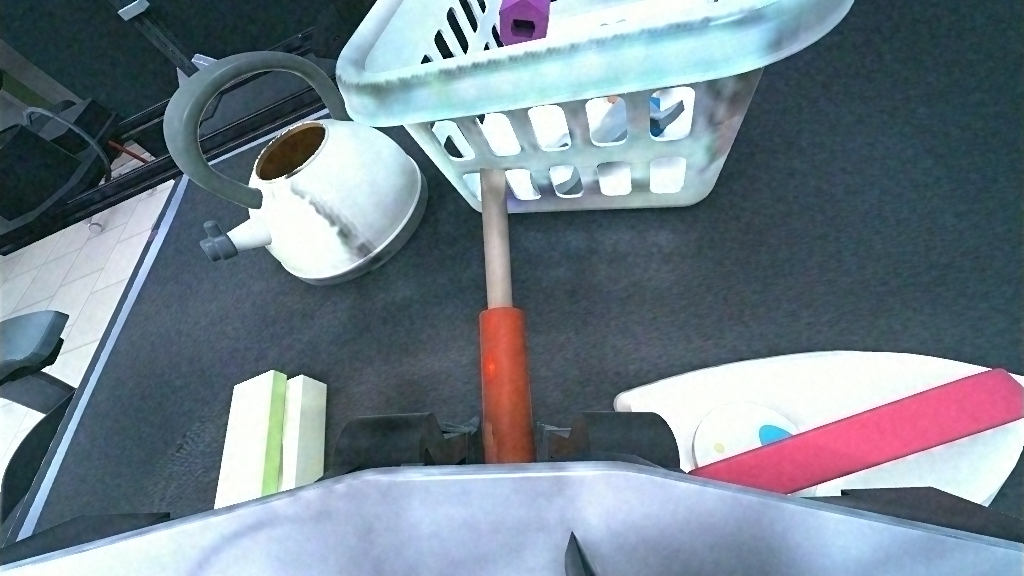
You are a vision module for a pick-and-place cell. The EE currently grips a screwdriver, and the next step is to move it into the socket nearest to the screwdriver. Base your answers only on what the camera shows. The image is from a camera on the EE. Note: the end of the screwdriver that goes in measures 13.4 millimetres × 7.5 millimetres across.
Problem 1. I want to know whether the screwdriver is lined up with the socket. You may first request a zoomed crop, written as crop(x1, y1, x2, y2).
crop(350, 10, 660, 320)
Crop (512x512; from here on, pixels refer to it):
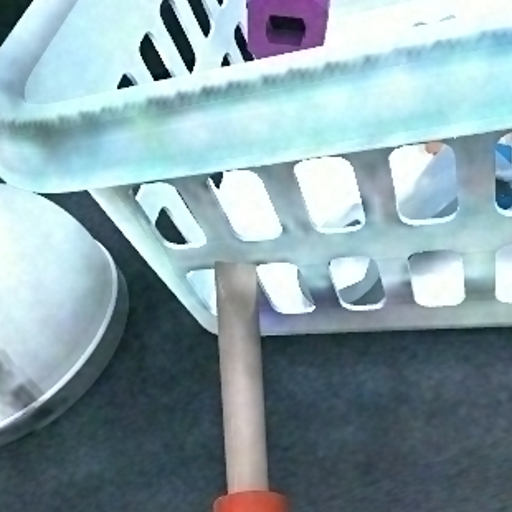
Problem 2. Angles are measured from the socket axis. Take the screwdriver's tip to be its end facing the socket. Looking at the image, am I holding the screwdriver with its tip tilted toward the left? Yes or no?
Yes
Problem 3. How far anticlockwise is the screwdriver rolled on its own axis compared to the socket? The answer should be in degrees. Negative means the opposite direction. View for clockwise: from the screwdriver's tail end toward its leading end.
-12
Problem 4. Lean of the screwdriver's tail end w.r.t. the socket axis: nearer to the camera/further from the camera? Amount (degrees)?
5 degrees further
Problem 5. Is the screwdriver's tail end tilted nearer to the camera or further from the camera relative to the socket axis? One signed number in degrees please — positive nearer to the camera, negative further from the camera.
-5
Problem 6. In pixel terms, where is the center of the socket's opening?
x=285, y=30
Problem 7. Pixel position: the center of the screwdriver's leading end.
x=235, y=264
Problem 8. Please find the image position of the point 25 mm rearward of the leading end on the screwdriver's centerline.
x=239, y=333
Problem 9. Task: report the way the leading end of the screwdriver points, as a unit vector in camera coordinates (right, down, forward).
[-0.07, -0.93, 0.36]
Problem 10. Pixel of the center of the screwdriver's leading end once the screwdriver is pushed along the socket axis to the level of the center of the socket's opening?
x=286, y=31
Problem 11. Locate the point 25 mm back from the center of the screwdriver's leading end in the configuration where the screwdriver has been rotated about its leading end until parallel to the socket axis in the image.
x=222, y=326
